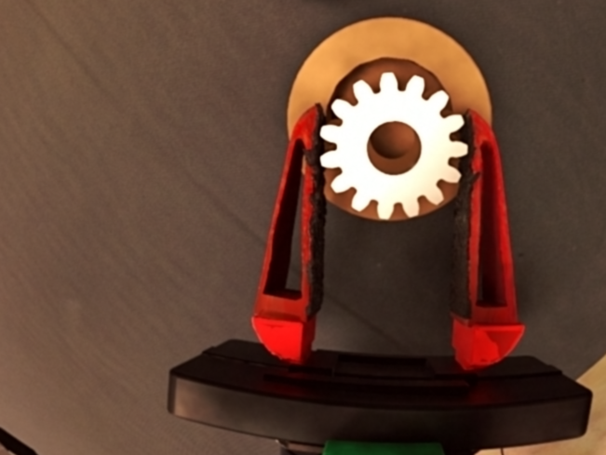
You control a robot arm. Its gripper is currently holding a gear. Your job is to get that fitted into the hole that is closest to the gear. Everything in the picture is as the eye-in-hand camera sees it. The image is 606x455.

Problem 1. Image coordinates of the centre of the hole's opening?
(390, 122)

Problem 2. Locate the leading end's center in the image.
(392, 136)

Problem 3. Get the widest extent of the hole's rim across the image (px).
129 px

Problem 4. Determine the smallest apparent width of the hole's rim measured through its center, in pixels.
127 px

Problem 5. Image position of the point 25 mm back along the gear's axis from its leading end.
(394, 148)

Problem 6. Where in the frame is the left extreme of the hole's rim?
(325, 121)

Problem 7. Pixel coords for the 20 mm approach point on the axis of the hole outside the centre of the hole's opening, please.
(390, 131)

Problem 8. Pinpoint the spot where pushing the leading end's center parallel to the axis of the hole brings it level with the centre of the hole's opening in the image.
(392, 135)

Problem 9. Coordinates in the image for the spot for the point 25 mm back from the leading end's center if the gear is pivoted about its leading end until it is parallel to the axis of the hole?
(393, 151)

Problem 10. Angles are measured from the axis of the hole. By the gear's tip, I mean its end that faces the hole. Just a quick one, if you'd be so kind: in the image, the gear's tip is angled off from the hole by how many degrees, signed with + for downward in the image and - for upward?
+2°

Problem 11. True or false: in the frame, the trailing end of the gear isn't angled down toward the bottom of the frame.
True

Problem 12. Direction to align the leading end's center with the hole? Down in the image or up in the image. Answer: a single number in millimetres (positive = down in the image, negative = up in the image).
-4.5

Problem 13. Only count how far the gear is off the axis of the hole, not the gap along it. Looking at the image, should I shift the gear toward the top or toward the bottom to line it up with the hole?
Shift it toward the top of the image.

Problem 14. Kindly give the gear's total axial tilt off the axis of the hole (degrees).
2°
